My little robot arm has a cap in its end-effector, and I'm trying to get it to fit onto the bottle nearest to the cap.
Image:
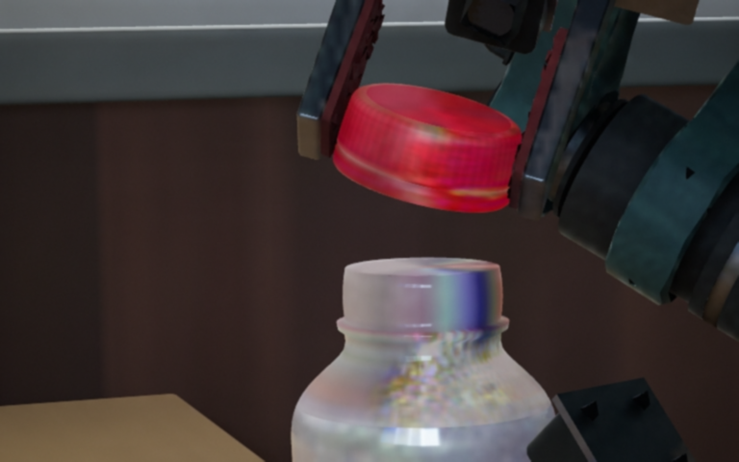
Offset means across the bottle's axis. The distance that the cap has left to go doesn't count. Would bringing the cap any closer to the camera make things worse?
Yes
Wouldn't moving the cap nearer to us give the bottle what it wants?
No
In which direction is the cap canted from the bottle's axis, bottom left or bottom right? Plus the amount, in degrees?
Left, 14°
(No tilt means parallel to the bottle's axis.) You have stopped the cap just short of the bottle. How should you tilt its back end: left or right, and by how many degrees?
Left, 14°
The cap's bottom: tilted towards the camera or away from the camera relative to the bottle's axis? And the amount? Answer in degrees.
Away, 11°
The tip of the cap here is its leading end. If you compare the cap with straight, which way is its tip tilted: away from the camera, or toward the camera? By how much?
Away from the camera, 11 degrees
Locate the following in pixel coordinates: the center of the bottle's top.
(422, 266)
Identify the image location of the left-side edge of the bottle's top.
(343, 267)
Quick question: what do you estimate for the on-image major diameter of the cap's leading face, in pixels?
182 px
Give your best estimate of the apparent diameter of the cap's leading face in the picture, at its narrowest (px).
48 px
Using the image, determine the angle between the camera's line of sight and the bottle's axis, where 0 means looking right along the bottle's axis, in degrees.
83°
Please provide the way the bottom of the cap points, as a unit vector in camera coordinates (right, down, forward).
[-0.22, 0.93, 0.29]
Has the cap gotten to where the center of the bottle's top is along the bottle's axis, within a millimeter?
No
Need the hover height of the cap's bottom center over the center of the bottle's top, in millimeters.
20 mm
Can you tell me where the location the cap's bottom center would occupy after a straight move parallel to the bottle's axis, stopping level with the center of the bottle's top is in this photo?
(421, 269)
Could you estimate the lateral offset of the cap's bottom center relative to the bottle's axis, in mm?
5 mm
